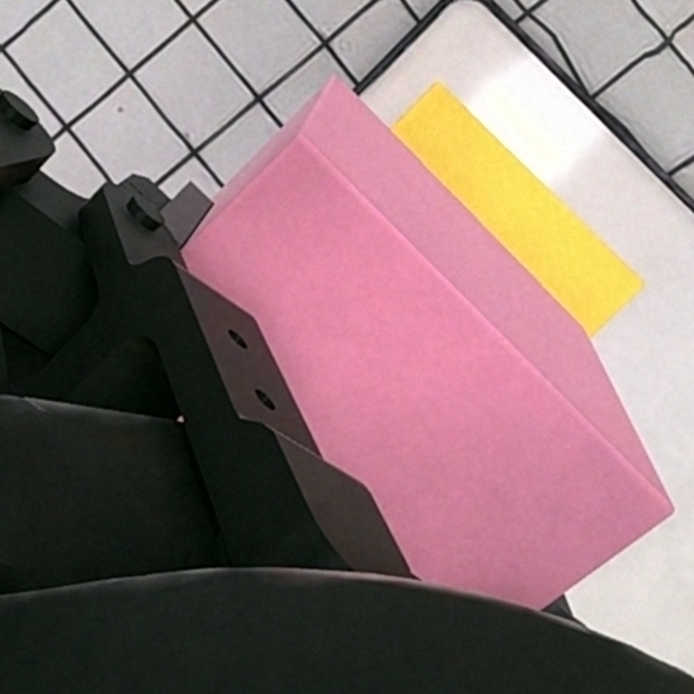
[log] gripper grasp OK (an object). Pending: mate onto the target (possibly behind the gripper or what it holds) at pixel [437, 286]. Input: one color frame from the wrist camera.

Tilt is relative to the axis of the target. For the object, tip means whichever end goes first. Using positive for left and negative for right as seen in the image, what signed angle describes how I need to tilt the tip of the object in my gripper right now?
2°
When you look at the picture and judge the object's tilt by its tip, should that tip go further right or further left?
The tip should go further left.
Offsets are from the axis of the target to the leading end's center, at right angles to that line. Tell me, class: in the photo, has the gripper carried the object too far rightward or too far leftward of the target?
It has carried it too far leftward.
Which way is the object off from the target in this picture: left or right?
left
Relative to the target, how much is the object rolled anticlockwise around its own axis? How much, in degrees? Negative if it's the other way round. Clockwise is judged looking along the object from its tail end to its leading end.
-1
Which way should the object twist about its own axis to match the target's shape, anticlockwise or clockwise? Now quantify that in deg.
1° anticlockwise
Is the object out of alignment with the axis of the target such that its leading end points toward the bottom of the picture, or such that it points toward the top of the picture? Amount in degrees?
15° up
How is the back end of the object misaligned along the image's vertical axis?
Tilted down
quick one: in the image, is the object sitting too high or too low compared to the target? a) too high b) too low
b
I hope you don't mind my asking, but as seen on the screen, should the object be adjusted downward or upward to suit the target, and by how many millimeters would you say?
Upward, 5.5 mm
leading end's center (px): [333, 322]
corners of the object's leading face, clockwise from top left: [335, 72], [586, 328], [332, 536], [94, 317]
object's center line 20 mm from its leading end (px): [326, 360]
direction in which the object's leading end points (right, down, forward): [0.11, -0.32, 0.94]
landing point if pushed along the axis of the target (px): [338, 308]
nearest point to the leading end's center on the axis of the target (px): [454, 296]
